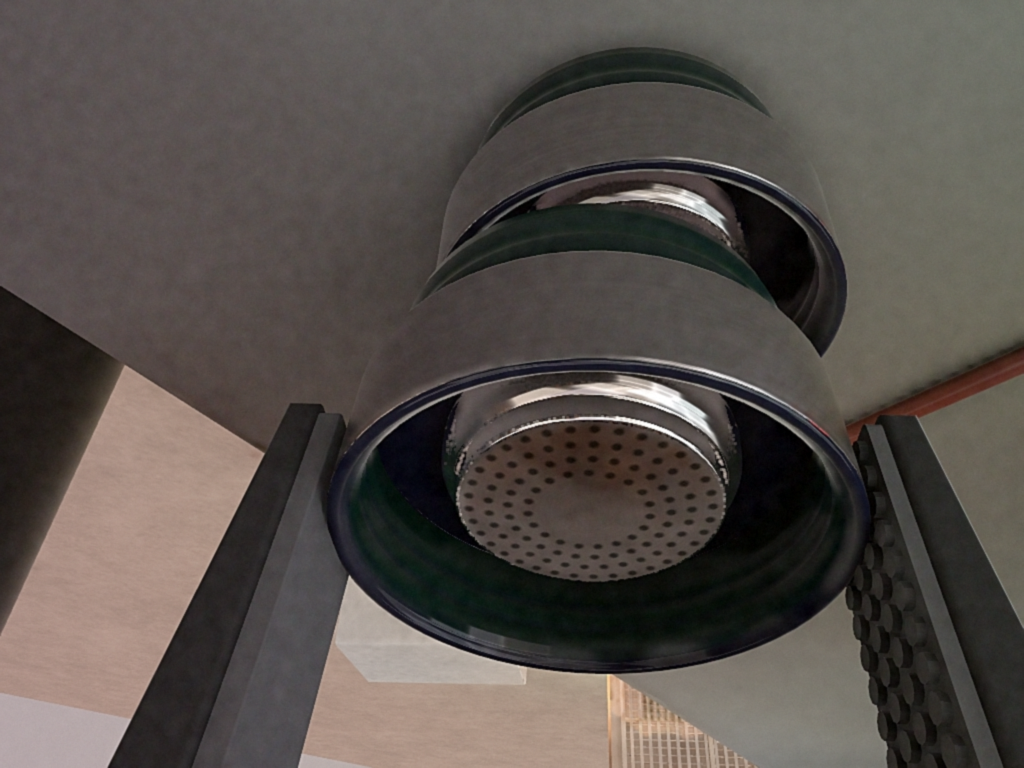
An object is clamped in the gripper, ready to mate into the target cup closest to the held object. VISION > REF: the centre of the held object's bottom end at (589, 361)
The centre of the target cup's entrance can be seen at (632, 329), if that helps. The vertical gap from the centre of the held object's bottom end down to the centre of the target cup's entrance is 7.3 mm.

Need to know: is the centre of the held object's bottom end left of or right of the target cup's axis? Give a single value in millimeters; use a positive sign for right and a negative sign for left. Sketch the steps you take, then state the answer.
Leading end at (589, 361), target cup at (632, 329)
Gap along the axis ≈ 7.3 mm
Pushed straight in, it lands at (588, 328)
Its miss has a component of 43.5 px left
Scale that way ≈ 5.96 px/mm
Offset = 43.5 / 5.96 = 7.3 mm
Answer: -7.3
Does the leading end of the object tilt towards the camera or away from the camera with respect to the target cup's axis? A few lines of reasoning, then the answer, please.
If it were straight, the object would be seen about 51° from end-on
It's seen about 42° from end-on
Its rear end leans 51 - 42 = 9° towards the camera, so its leading end points away from the camera
Answer: Away
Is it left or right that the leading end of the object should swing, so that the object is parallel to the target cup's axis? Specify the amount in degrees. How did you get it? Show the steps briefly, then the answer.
Leading end at (589, 361)
30 mm back along its center line: (588, 510)
If it were straight, that would be at (591, 527)
The difference has a component of 1.0 px left
At about 7.29 px/mm, that's 1.0 / 7.29 = 0.1 mm
Its rear end leans asin(0.1 / 30) = 0° that way
Answer: 0°
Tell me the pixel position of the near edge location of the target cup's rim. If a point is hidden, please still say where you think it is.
(632, 170)
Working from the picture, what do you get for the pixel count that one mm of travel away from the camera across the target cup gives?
3.9
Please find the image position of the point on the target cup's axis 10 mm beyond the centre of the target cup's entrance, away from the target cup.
(635, 375)
